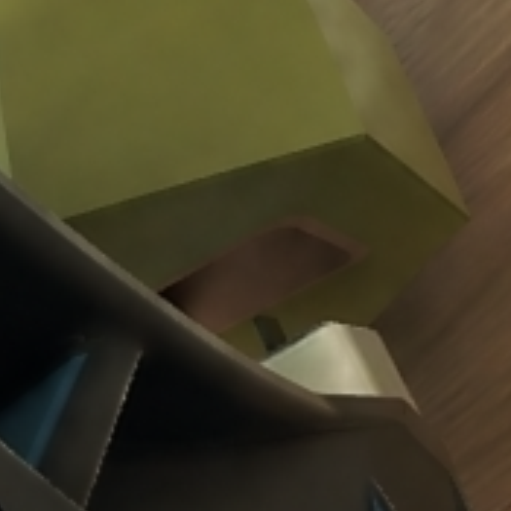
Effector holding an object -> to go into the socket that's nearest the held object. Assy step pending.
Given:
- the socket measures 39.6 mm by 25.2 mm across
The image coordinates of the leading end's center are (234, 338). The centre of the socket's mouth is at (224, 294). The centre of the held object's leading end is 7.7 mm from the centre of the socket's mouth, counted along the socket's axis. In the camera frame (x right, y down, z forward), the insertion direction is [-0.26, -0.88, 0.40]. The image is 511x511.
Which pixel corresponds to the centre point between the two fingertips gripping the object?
(300, 484)
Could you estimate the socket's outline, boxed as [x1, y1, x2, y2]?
[86, 221, 360, 349]
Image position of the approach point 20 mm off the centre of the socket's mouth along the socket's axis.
(258, 410)
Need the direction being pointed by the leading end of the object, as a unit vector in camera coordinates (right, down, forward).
[-0.40, -0.82, 0.41]
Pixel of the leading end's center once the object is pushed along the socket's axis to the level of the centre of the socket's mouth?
(221, 295)
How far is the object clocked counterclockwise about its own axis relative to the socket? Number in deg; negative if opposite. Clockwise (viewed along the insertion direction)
1
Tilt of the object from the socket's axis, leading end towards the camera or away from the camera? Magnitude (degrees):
away, 1 degree
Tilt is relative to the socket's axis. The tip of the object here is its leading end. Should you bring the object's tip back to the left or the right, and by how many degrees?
The right, 8°
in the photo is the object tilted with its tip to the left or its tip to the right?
left
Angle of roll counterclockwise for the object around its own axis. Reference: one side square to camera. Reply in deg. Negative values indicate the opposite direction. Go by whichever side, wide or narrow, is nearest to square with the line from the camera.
28
